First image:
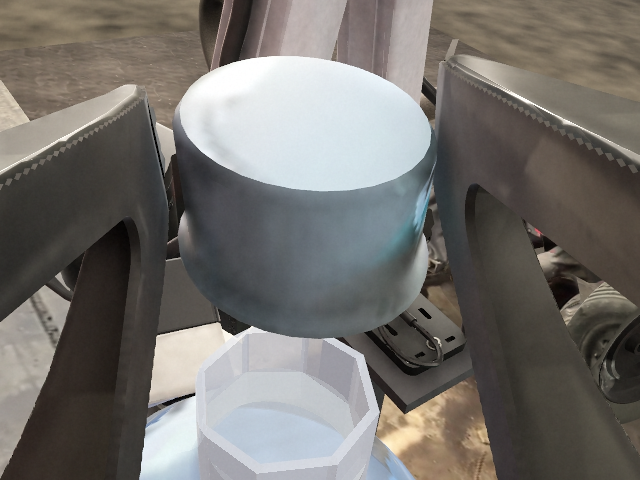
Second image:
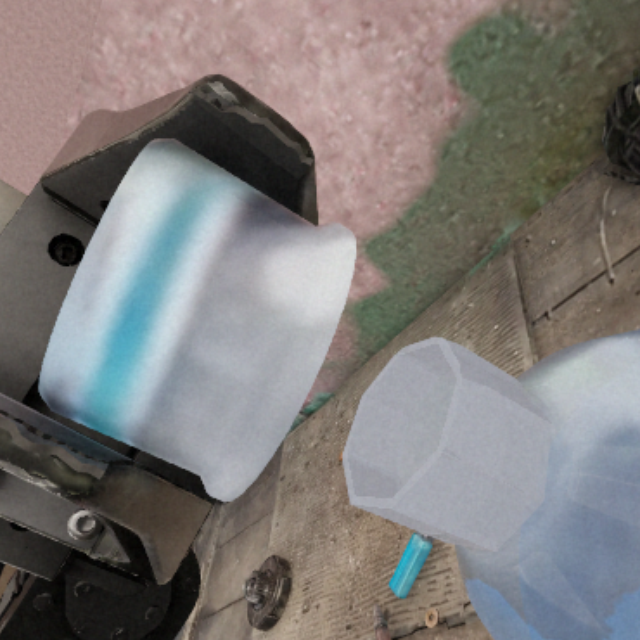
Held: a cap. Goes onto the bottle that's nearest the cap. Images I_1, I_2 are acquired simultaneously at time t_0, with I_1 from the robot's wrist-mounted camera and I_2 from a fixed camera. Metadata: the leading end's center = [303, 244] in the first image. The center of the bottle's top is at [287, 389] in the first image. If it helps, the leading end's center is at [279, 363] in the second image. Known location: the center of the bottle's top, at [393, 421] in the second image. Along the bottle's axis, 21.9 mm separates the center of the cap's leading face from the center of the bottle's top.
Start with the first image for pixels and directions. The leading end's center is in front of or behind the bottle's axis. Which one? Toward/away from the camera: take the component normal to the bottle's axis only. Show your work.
The first image: leading end at [303, 244], bottle at [287, 389]
The second image: leading end at [279, 363], bottle at [393, 421]
Let g be the gap along the axis, d the offset away from the first image's camera, and s the offset to the right in the first image
s ≈ 0.7 mm
In the first image it looks 19.7 mm out along the axis: 0.63 g + 0.78 d = 19.7
In the second image it looks 15.0 mm out along the axis: 0.86 g - 0.5 d - 0.06 s = 15.0
Solving: g = 21.9 mm, d = 7.6 mm
=> behind
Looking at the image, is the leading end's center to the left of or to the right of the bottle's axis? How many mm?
right, 0.7 mm
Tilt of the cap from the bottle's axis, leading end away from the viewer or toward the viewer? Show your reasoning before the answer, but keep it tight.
If it were straight, the cap would be seen about 52° from end-on
It's seen about 47° from end-on
Its back end leans 52 - 47 = 5° toward the viewer, so its leading end points away from the viewer
=> away
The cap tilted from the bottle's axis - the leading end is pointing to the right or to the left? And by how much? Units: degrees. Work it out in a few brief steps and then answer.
Leading end at [303, 244]
20 mm back along its center line: [316, 120]
If it were straight, that would be at [314, 113]
The difference has a component of 2.5 px to the right
At about 8.45 px/mm, that's 2.5 / 8.45 = 0.3 mm
Its back end leans asin(0.3 / 20) = 1° that way, so its leading end points to the left
=> left, 1°
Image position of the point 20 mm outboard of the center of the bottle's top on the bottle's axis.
[295, 291]
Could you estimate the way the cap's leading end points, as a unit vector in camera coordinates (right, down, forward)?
[-0.09, 0.73, 0.68]
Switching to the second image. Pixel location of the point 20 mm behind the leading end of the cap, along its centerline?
[107, 284]
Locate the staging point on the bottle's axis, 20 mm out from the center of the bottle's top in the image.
[275, 364]
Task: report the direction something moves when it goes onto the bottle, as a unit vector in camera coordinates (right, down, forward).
[0.81, 0.40, 0.43]
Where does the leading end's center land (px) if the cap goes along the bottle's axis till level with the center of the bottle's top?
[420, 432]
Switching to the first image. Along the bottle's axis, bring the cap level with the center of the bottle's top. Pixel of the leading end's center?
[295, 351]
